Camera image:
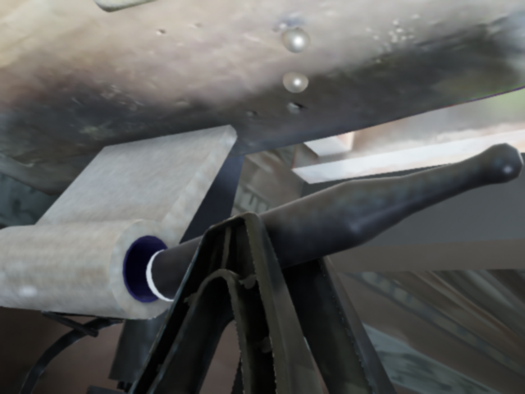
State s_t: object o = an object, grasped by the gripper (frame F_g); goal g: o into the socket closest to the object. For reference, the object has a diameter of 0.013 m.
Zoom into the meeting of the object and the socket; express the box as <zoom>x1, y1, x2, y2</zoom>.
<zoom>60, 114, 340, 394</zoom>
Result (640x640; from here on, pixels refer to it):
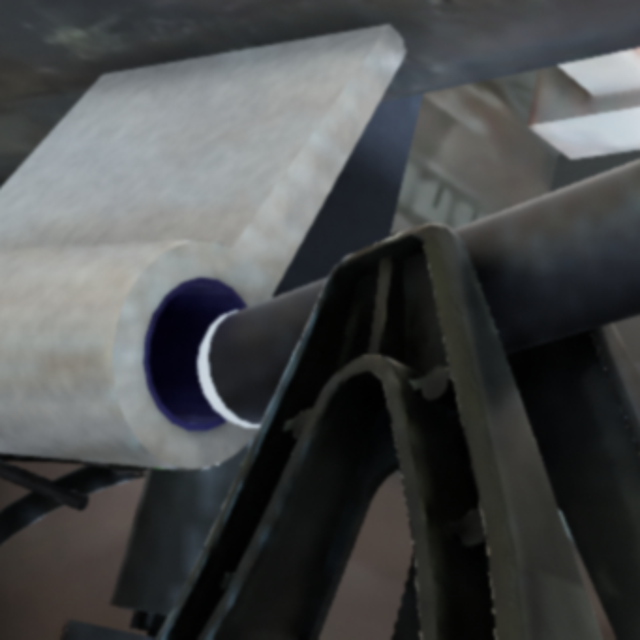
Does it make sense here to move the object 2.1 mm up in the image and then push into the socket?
Not yet. Tilt the object's back end 14° down in the image and 4° away from the camera, pivoting on its leading end. Then make that move, and slide it straight in.
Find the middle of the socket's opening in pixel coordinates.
[203, 353]
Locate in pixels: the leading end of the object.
[233, 373]
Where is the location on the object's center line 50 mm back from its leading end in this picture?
[601, 250]
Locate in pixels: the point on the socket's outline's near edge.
[148, 352]
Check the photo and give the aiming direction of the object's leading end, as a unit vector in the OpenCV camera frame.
[-0.75, 0.30, 0.58]
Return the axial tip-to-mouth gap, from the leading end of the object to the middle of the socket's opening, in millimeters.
4.4 mm
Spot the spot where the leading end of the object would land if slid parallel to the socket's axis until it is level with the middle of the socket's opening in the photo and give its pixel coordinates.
[206, 373]
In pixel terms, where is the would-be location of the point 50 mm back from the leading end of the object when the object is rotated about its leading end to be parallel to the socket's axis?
[634, 386]
